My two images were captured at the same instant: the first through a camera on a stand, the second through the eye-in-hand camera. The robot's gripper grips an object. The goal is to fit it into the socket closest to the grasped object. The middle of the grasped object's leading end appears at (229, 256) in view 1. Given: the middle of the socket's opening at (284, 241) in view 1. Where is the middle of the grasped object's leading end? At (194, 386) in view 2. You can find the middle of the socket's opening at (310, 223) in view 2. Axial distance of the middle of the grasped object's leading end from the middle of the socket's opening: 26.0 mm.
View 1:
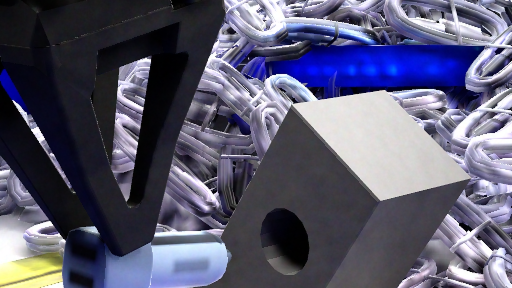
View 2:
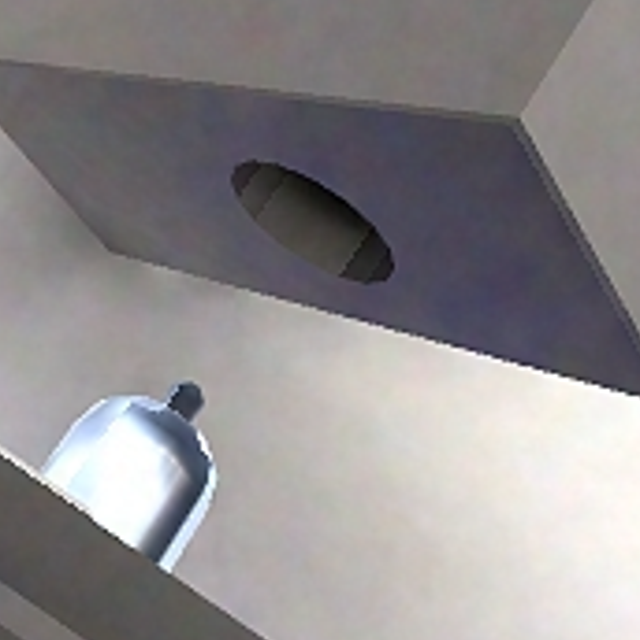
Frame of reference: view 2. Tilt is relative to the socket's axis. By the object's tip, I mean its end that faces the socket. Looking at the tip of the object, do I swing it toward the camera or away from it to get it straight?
Toward
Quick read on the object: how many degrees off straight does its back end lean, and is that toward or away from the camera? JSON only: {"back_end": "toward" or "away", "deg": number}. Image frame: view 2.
{"back_end": "toward", "deg": 8}
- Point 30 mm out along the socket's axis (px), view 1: (221, 258)
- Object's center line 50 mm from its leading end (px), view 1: (111, 264)
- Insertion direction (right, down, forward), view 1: [0.72, -0.13, 0.69]
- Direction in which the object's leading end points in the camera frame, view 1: [0.72, 0.01, 0.70]
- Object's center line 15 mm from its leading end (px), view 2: (126, 488)
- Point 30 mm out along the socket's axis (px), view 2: (179, 415)
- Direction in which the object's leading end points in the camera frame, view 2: [0.52, -0.69, 0.50]
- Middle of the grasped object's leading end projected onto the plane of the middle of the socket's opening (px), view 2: (307, 221)
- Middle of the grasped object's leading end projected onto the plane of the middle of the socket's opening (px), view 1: (283, 241)
